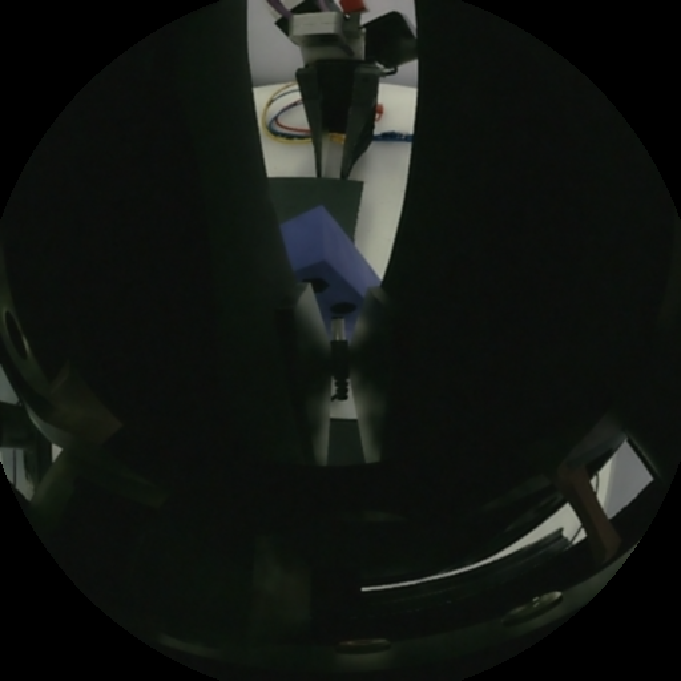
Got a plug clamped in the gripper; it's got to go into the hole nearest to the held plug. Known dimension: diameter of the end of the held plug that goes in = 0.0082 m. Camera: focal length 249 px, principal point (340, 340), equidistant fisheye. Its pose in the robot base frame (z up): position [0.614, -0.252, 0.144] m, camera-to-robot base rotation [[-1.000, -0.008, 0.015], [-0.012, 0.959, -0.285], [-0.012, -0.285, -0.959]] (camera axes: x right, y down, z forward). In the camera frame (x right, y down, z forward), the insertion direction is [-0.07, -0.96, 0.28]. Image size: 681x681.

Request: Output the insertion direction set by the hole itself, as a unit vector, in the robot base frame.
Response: [0.08, -1.00, 0.00]
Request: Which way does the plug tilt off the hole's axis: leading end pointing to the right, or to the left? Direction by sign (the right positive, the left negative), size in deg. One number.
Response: 1
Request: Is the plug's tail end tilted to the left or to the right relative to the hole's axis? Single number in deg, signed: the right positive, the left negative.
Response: -1
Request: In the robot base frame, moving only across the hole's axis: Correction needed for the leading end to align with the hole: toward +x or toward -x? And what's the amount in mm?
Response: 2.8 mm -x
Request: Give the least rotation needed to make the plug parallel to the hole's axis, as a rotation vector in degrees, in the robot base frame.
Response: [18, 1, 0]
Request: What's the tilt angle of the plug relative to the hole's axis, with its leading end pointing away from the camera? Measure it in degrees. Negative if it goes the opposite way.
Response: -18
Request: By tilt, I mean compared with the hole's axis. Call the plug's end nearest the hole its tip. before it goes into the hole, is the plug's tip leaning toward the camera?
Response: yes
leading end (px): (337, 316)
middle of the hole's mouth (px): (343, 308)
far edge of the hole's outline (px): (343, 313)
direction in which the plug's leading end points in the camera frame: [-0.06, -1.00, -0.02]
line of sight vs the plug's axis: 86°
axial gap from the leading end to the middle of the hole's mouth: 3.5 mm
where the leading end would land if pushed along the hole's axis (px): (336, 309)
